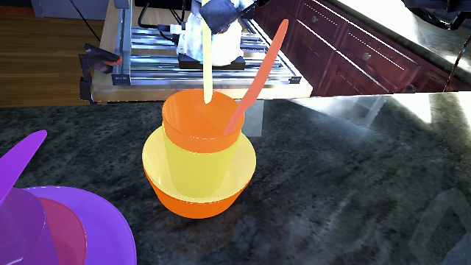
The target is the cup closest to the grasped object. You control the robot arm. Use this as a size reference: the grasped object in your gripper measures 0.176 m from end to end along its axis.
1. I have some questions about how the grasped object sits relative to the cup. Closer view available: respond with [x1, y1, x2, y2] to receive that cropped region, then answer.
[130, 10, 280, 160]
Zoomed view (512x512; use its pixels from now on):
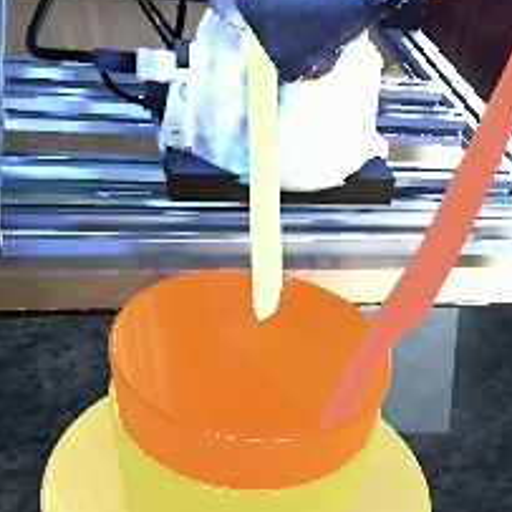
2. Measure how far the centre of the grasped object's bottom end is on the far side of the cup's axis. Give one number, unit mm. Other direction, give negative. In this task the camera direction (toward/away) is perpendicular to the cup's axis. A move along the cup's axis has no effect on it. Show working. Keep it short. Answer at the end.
Leading end at x=265, y=317, cup at x=254, y=346
Gap along the axis ≈ 6.9 mm
Pushed straight in, it lands at x=263, y=337
Its miss has a component of 9.3 px away from the camera
Scale that way ≈ 2.15 px/mm
Offset = 9.3 / 2.15 = 4.3 mm
So: 4.3
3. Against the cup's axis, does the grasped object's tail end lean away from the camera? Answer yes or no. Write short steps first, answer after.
If it were straight, the grasped object would be seen about 56° from end-on
It's seen about 67° from end-on
Its tail end leans 67 - 56 = 11° away from the camera, so its leading end points towards the camera
So: Yes
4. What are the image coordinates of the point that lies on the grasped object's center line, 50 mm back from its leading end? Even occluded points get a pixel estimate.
x=258, y=127
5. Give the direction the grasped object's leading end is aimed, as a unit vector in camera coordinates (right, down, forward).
[-0.02, 0.87, 0.50]
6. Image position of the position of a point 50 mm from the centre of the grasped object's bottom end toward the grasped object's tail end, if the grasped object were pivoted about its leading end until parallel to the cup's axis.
x=284, y=142
